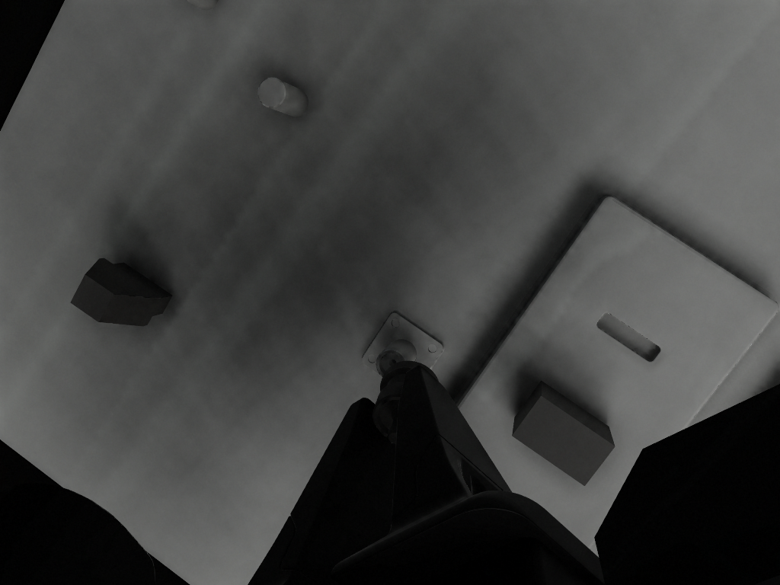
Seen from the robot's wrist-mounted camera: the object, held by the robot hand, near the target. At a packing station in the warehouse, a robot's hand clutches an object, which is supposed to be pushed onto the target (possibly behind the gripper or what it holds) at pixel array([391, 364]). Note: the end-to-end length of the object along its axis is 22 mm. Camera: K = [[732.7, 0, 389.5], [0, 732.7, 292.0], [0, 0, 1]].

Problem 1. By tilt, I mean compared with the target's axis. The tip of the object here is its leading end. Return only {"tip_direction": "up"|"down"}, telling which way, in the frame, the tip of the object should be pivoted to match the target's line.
{"tip_direction": "down"}

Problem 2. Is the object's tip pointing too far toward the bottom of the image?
No

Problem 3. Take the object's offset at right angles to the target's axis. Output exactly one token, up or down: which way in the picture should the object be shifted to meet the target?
up

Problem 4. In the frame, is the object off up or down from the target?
down

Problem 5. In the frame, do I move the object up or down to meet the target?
up

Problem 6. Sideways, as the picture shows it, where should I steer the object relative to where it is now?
Further left

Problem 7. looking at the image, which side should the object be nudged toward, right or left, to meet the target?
left

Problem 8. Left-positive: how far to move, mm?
6 mm
